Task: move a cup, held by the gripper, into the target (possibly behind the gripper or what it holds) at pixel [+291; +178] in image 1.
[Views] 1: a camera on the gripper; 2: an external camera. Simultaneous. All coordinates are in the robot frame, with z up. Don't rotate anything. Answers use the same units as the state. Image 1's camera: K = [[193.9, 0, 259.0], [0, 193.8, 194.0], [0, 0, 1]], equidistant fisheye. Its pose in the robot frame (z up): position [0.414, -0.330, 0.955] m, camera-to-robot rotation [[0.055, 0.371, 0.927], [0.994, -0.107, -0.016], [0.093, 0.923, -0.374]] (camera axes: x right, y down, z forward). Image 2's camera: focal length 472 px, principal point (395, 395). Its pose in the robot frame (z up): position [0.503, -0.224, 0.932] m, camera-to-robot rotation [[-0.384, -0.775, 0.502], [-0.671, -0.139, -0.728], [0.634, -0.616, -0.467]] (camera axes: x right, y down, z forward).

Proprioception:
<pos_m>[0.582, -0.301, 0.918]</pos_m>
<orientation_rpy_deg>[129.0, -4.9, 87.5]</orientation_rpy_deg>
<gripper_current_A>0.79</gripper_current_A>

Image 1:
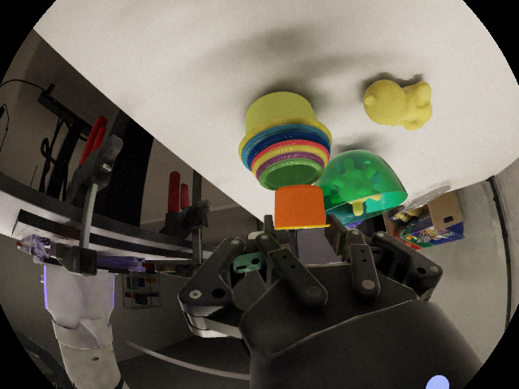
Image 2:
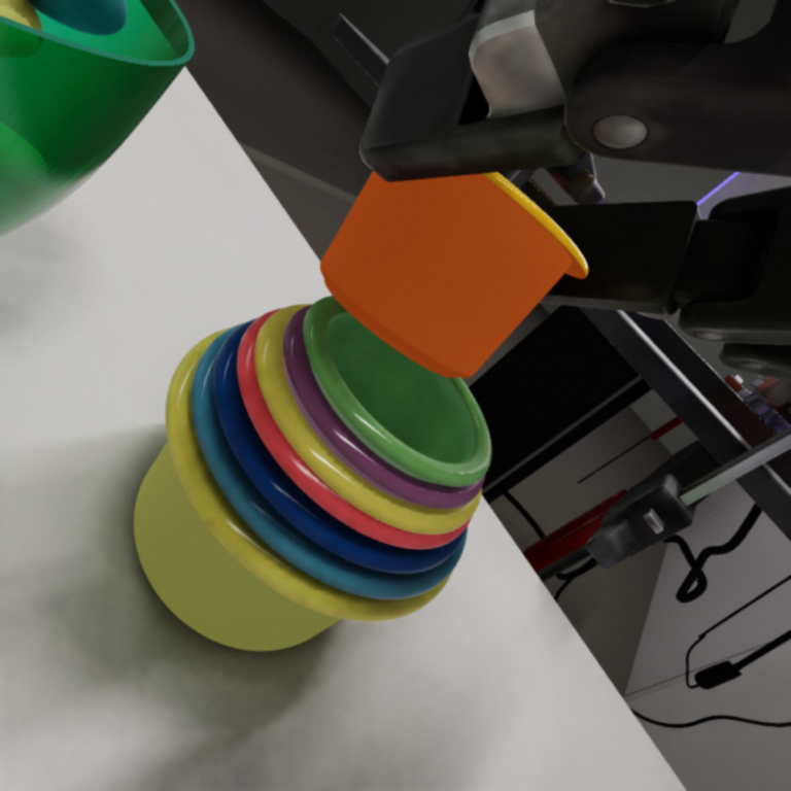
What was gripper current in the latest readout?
0.79 A
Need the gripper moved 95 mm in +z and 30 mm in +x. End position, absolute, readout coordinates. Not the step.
[0.612, -0.301, 1.013]
